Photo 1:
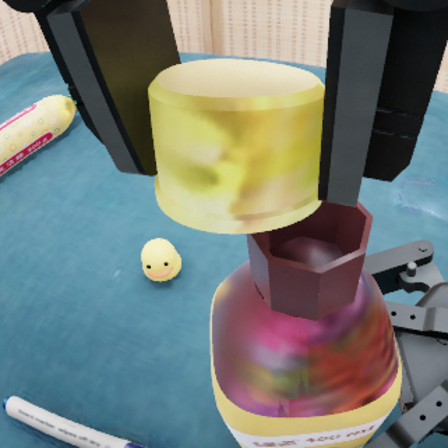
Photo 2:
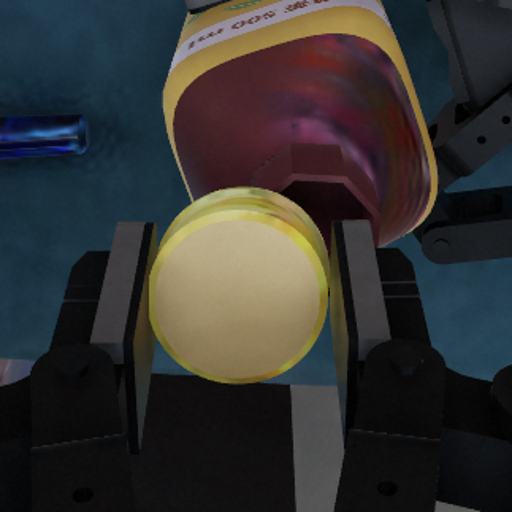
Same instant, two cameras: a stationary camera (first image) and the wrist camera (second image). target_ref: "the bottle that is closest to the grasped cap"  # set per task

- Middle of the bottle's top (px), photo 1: [310, 221]
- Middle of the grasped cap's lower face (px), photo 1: [239, 188]
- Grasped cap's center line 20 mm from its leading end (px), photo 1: [239, 89]
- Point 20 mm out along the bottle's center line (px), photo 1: [315, 143]
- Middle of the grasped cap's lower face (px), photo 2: [242, 271]
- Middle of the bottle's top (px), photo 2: [314, 236]
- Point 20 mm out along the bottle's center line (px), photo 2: [319, 279]
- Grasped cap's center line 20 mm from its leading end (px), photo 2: [240, 295]
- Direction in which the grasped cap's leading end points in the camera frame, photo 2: [-0.05, -0.02, 1.00]
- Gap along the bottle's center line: 9.2 mm
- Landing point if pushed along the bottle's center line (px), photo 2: [243, 251]
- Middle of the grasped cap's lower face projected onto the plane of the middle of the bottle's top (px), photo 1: [243, 220]
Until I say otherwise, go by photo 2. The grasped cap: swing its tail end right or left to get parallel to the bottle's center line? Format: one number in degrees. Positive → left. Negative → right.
0
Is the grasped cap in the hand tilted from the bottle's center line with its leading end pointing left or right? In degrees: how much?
0°
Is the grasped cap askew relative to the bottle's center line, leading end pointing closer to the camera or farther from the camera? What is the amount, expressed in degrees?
Farther, 12°
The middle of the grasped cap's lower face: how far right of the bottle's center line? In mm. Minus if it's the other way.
-14.3
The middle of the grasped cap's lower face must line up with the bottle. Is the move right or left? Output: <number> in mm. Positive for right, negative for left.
14.3
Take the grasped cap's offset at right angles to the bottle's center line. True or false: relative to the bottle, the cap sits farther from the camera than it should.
True
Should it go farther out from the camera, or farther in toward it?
Farther in toward the camera, 2.6 mm.
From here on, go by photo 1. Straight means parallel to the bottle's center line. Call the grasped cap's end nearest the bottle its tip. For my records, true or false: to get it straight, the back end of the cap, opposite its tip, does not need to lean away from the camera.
True
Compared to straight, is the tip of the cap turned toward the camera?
Yes
